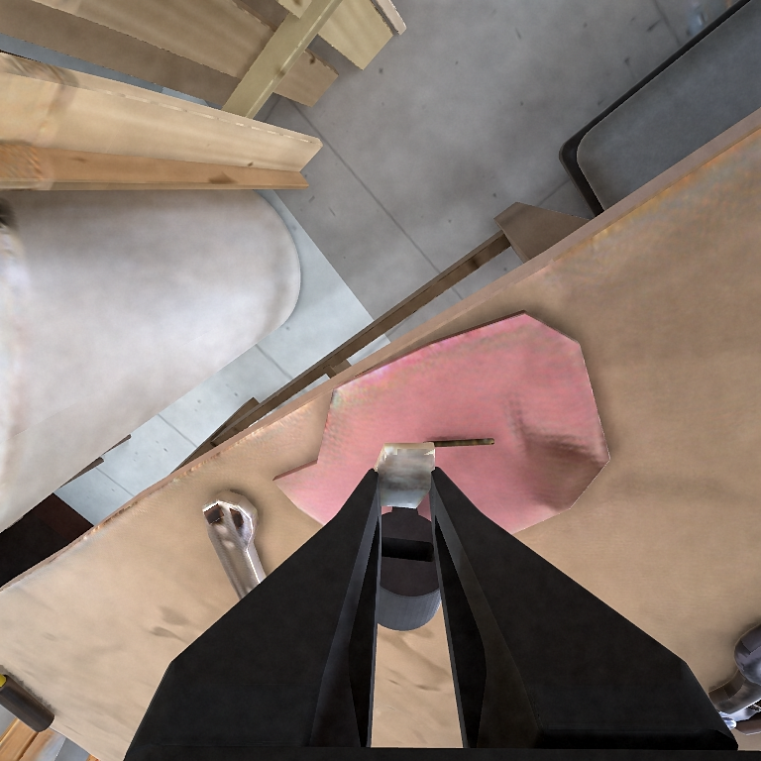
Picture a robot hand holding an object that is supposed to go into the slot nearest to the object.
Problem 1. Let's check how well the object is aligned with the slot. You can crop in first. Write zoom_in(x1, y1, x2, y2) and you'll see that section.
zoom_in(230, 360, 520, 650)
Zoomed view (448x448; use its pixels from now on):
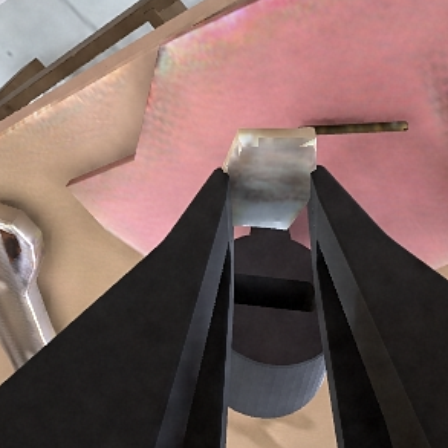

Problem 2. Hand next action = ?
Tilt the object's back end 2° left and 4° farther from the camera, pivoting on its leading end. Roll it 4° clockwise, as seen from its back end. Move the object 6 mm right and 9 mm farther from the camera. Then push it straight in.
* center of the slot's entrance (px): (271, 292)
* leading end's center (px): (258, 220)
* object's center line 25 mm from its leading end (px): (279, 137)
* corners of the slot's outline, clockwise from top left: (227, 272), (315, 282), (318, 313), (225, 302)
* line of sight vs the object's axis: 39°
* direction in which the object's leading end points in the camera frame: [-0.13, 0.83, 0.55]
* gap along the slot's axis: 33 mm
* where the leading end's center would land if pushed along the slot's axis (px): (240, 315)
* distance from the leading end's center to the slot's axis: 11 mm
